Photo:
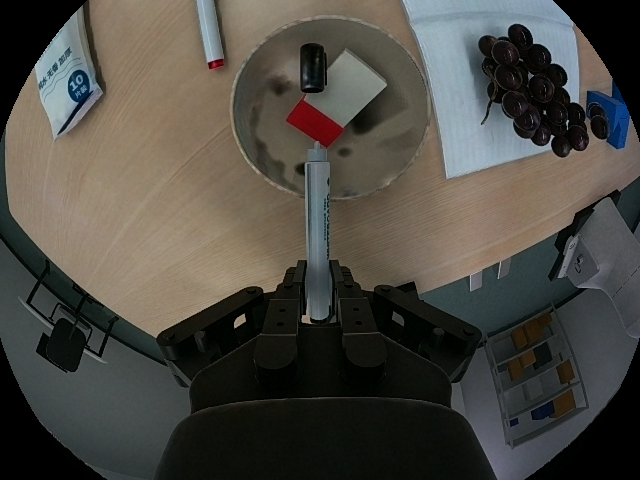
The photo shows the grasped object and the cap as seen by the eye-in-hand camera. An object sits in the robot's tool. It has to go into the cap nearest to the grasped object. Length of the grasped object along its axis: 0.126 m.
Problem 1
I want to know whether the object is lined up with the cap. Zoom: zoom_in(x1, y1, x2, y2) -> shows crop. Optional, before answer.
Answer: zoom_in(220, 80, 370, 230)
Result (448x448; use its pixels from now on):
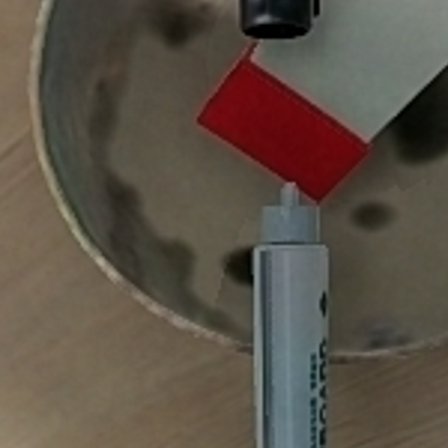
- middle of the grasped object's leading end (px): (289, 182)
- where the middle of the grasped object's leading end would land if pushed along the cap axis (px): (287, 29)
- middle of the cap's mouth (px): (276, 31)
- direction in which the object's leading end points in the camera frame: [-0.01, -0.95, -0.30]
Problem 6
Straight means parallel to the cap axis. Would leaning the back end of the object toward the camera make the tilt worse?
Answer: Yes
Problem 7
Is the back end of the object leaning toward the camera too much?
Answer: Yes
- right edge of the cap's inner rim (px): (308, 31)
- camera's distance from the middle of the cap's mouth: 14.9 cm
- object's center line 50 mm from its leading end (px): (291, 422)
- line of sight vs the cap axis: 74.4 degrees
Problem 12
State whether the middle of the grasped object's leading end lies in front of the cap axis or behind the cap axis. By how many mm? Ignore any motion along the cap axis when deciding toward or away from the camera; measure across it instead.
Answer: Unclear from this view: somewhere between 3.0 mm in front and 7.0 mm behind. I'd look again from closer, or from another side.
